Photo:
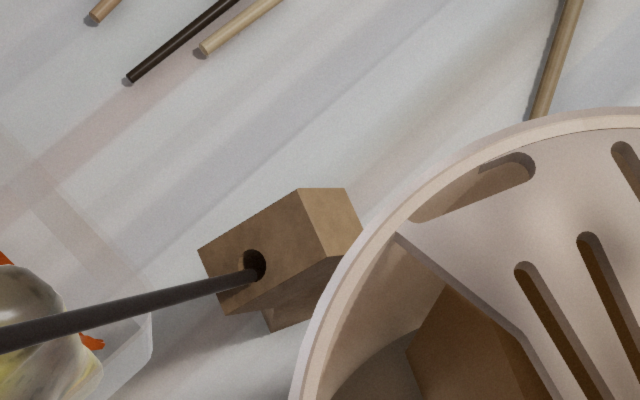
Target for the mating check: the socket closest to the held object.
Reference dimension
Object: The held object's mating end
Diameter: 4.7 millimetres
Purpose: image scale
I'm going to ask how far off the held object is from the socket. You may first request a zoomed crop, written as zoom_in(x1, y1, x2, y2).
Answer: zoom_in(200, 230, 300, 330)
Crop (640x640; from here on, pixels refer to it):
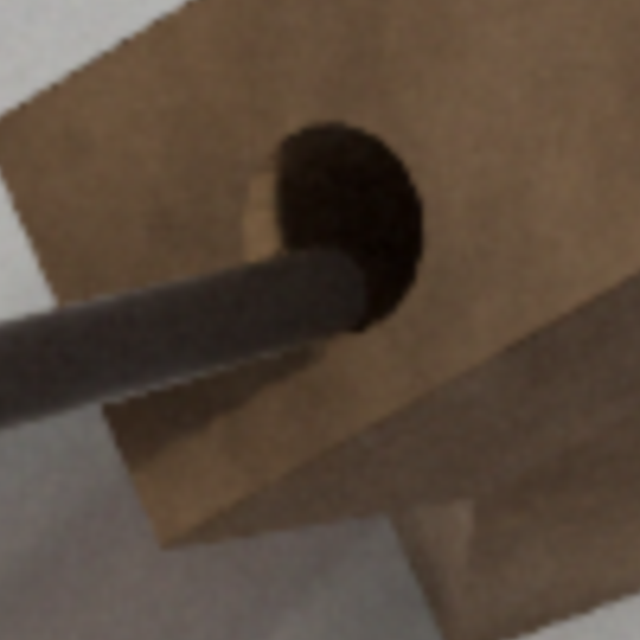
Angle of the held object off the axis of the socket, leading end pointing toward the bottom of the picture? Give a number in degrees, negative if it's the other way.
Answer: -4
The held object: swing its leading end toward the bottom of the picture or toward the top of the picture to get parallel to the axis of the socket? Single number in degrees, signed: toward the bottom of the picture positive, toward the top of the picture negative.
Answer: 4
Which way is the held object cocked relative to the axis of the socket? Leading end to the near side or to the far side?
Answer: Far side
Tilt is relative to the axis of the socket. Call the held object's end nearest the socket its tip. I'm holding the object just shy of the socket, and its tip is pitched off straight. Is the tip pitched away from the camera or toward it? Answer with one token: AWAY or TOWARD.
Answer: AWAY
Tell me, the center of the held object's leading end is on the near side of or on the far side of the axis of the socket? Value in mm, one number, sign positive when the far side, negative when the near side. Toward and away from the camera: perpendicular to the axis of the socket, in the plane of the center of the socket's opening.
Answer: -0.1
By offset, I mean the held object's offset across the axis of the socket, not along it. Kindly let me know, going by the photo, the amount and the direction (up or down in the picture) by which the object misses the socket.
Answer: Down, 2.9 mm
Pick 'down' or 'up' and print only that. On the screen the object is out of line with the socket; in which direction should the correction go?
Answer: up
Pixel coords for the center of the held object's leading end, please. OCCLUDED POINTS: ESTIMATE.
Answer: (330, 290)
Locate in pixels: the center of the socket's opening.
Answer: (333, 229)
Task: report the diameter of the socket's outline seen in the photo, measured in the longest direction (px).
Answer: 214
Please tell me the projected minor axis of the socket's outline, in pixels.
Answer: 179
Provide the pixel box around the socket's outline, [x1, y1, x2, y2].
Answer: [244, 123, 423, 335]
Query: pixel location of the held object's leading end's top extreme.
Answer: (324, 244)
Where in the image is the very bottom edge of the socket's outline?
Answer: (344, 336)
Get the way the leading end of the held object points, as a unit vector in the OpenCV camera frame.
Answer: [0.42, -0.07, 0.90]
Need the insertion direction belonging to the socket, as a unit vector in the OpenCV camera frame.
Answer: [0.49, -0.01, 0.87]
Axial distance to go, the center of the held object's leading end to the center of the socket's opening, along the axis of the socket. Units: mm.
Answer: 0.9 mm
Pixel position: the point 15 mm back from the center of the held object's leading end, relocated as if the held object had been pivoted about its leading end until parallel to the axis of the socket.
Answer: (157, 311)
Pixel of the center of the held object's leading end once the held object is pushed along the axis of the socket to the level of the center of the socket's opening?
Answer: (341, 289)
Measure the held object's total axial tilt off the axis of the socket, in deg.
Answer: 5
